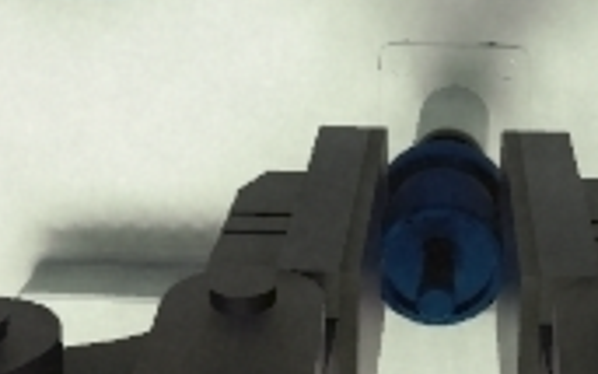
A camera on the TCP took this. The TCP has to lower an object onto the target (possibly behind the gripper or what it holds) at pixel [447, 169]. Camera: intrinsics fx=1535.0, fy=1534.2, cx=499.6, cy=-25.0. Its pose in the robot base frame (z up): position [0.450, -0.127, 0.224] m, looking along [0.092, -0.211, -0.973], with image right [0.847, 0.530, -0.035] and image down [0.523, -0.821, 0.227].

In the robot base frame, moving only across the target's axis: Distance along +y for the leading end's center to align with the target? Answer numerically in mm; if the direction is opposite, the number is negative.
2.4

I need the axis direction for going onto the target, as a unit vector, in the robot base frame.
[0.00, 0.00, -1.00]

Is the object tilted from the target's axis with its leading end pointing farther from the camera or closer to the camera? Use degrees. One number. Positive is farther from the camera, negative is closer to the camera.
-3.6

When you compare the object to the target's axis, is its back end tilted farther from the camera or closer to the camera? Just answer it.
farther

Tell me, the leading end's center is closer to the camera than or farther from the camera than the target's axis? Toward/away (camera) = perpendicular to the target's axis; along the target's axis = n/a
farther

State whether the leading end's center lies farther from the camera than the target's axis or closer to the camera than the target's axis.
farther

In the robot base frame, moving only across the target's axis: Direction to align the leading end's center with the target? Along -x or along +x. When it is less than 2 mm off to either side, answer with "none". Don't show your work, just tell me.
none

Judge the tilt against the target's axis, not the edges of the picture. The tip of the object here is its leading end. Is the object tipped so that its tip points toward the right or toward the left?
Its tip points toward the left.

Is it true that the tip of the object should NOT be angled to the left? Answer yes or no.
yes

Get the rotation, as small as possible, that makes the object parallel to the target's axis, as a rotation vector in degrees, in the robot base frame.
[-2, -5, 0]

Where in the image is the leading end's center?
(443, 197)

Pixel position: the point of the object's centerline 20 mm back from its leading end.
(439, 290)

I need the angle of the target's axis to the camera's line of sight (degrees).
20.7 degrees

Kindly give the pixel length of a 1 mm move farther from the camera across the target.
8.8

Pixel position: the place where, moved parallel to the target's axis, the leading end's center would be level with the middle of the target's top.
(444, 192)

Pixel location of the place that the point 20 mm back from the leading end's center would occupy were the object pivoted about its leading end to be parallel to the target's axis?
(428, 276)
